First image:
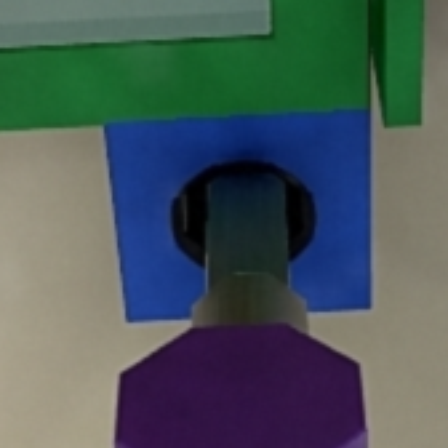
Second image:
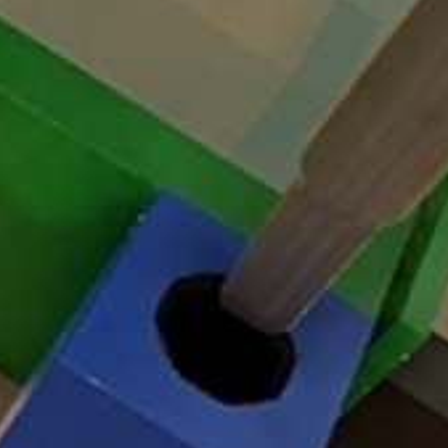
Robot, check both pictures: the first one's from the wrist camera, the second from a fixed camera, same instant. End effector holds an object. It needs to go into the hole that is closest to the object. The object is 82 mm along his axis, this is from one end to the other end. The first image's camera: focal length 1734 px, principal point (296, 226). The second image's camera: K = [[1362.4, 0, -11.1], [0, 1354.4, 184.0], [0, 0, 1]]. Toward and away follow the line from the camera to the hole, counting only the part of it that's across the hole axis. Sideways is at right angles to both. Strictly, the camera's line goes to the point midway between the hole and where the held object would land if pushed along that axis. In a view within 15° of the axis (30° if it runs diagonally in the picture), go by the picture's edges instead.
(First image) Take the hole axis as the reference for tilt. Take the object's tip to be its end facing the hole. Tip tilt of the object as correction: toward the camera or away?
As correction, the tip should be tilted 3.2° toward the camera.

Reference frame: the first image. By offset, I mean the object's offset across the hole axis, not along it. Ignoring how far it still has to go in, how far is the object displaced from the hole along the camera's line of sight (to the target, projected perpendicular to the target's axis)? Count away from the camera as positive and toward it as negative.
-4.4 mm

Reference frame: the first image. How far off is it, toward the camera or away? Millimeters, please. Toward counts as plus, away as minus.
+4.4 mm

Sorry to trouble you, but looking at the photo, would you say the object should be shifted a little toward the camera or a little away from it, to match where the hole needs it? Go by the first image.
away
